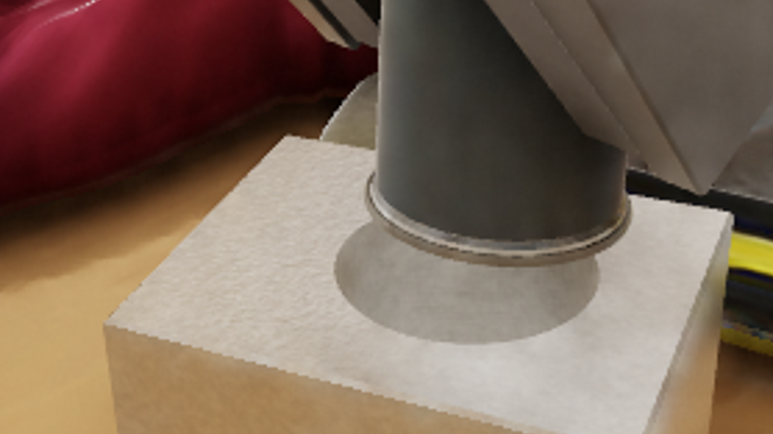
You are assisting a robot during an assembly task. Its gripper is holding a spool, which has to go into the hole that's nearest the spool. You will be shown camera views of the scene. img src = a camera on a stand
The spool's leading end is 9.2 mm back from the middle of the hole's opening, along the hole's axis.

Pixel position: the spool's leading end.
[495, 201]
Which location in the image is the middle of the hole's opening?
[464, 266]
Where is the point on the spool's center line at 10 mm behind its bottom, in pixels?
[503, 105]
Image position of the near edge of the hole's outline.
[462, 344]
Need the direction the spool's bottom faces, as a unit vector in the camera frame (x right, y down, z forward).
[0.02, 0.91, 0.42]
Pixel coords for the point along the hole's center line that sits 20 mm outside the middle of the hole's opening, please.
[466, 87]
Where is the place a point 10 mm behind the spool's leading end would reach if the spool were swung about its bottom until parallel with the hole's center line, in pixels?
[497, 108]
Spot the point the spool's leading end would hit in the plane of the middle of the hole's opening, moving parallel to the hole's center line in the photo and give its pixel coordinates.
[493, 282]
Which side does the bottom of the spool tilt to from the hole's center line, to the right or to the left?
Left
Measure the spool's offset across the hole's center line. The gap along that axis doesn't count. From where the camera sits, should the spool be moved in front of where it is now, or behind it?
behind
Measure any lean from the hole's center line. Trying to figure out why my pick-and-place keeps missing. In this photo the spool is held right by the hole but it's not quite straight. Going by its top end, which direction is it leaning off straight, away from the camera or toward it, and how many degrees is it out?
Away from the camera, 3°
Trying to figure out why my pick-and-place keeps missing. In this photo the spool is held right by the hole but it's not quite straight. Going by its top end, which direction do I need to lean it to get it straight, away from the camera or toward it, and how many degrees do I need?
Toward the camera, 3°
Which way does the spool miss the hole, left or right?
right
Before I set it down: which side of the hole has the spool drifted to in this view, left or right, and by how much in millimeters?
Right, 2.9 millimeters
